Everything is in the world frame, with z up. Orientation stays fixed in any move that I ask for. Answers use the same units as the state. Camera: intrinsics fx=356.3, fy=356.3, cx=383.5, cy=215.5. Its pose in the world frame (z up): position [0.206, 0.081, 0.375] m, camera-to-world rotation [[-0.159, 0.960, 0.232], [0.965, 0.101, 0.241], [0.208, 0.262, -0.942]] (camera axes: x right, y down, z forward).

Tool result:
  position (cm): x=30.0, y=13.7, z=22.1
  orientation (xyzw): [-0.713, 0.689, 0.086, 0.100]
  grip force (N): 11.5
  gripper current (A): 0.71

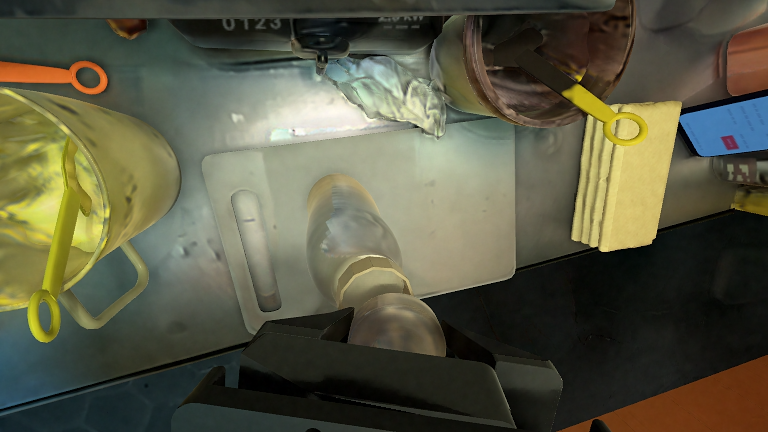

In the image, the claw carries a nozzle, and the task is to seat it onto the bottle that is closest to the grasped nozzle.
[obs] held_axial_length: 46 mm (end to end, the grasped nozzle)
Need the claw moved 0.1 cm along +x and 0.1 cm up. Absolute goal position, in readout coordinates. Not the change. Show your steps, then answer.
Now at x=30.0, y=13.7, z=22.1
Move by x=0.1, y=0.0, z=0.1
x: 30.0 + 0.1 = 30.1
y: 13.7 + 0.0 = 13.7
z: 22.1 + 0.1 = 22.2
So: x=30.1, y=13.7, z=22.2
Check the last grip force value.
11.5 N
